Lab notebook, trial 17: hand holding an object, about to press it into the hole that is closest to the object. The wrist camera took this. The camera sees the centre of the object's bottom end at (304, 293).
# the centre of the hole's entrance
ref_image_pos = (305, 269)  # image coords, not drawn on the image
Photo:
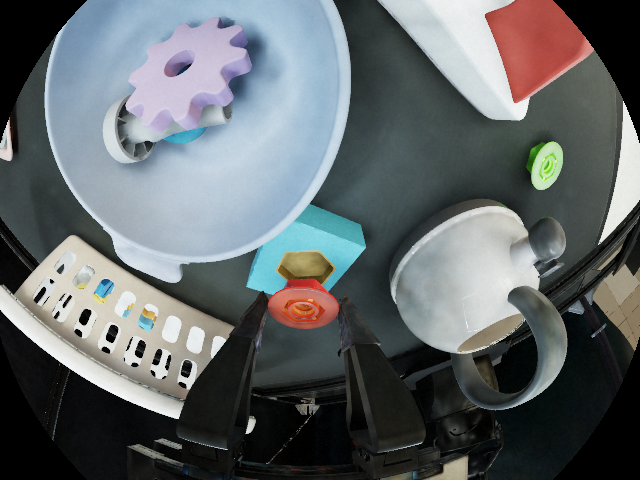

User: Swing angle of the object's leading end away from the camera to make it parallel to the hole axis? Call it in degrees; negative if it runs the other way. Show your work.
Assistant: Leading end at (304, 293)
10 mm back along its center line: (303, 308)
If it were straight, that would be at (303, 308)
The difference has a component of 0.8 px nearer to the camera
At about 0.99 px/mm, that's 0.8 / 0.99 = 0.8 mm
Its rear end leans asin(0.8 / 10) = 5° that way, so its leading end points further from the camera
Answer: -5
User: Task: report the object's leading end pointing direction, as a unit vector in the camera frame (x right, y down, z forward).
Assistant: [-0.01, -0.60, 0.80]
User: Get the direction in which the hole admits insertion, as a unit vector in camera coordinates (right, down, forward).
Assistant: [-0.01, -0.66, 0.75]
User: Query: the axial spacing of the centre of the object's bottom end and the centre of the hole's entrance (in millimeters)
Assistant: 17.4 mm
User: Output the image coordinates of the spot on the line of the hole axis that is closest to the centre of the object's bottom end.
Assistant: (304, 293)
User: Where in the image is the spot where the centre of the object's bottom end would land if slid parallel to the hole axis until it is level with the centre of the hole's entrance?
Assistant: (304, 269)
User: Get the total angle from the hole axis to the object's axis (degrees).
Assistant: 4°
